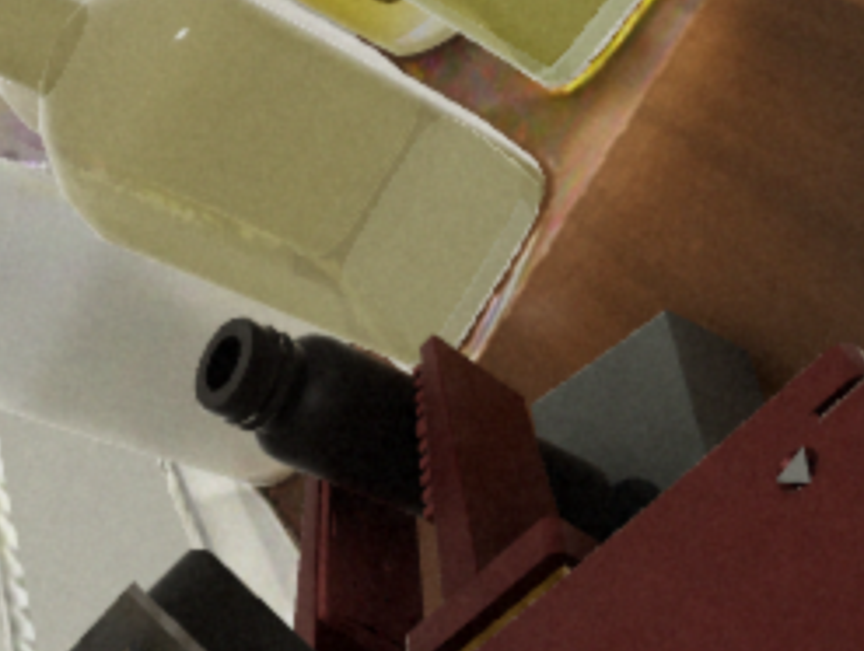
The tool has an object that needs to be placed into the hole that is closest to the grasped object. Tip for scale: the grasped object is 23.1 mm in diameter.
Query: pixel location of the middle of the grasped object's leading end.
(573, 514)
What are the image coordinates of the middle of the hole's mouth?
(626, 533)
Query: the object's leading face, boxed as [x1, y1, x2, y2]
[531, 461, 617, 568]
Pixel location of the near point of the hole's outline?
(668, 545)
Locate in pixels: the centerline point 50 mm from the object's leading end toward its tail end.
(395, 439)
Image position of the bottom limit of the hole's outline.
(609, 587)
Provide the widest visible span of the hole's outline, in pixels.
114 px
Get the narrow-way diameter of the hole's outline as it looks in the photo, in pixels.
83 px
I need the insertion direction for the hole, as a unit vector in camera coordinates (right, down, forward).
[0.70, 0.32, 0.64]
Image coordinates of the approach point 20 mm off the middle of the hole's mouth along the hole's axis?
(559, 513)
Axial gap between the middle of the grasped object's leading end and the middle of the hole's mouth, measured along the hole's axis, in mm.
9.2 mm
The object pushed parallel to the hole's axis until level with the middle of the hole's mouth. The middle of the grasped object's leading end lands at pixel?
(602, 523)
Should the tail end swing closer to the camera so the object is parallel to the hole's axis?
no
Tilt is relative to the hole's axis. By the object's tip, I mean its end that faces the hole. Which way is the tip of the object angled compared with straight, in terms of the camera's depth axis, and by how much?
Away from the camera, 3°
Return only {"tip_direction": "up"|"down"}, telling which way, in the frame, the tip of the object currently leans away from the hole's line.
{"tip_direction": "down"}
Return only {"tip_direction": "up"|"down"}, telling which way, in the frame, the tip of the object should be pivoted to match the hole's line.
{"tip_direction": "up"}
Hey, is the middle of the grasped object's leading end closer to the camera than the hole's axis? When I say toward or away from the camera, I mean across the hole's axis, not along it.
no
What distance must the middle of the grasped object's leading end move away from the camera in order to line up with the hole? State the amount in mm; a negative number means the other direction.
-7.3
